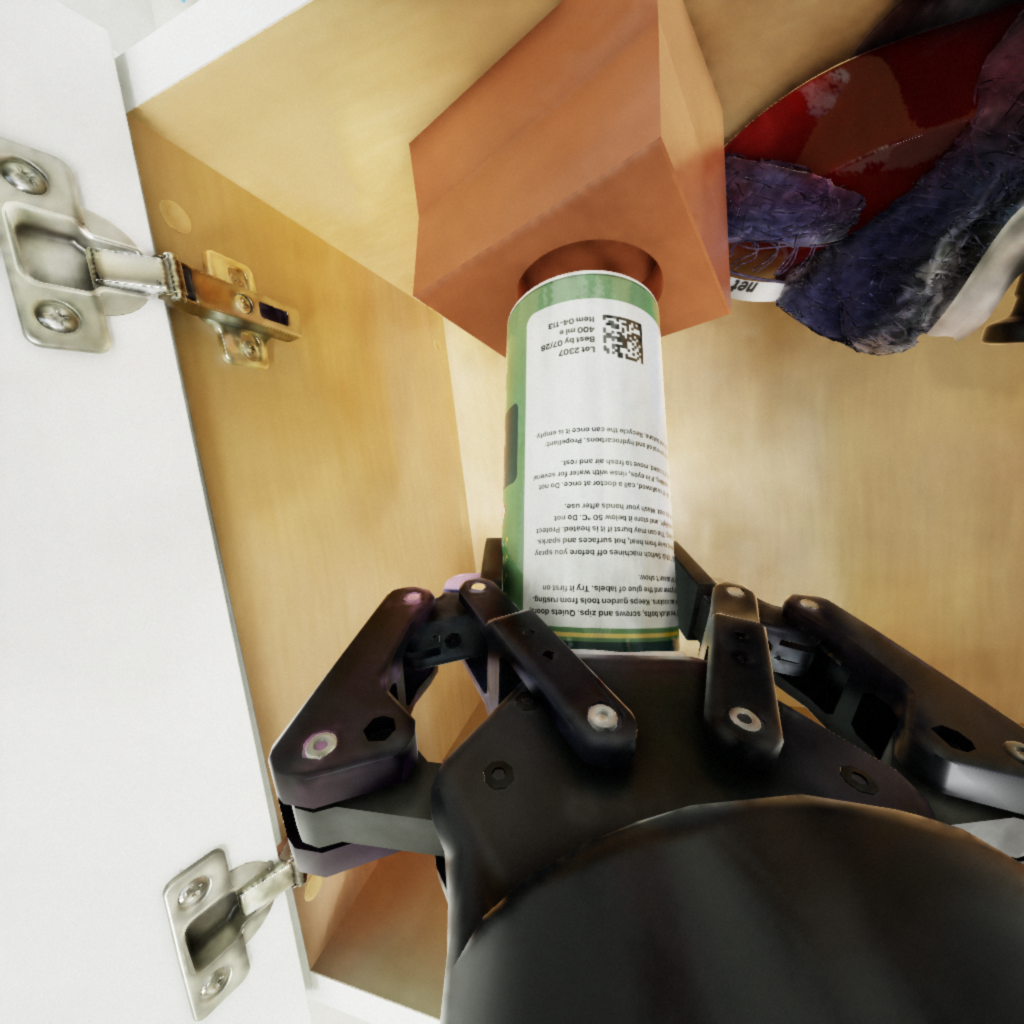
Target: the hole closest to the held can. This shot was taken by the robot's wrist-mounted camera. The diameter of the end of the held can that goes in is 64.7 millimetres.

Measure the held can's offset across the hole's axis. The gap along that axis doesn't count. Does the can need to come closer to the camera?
No.
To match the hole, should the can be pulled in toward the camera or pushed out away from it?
Pushed out
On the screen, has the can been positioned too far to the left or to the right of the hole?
It has been positioned too far to the left.
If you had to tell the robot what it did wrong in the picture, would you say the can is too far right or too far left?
I'd say it's too far left.
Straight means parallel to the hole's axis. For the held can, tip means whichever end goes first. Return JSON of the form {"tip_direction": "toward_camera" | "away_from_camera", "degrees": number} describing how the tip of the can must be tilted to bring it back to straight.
{"tip_direction": "toward_camera", "degrees": 3}
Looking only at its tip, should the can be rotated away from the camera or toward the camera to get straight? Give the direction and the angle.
Toward the camera, 3°
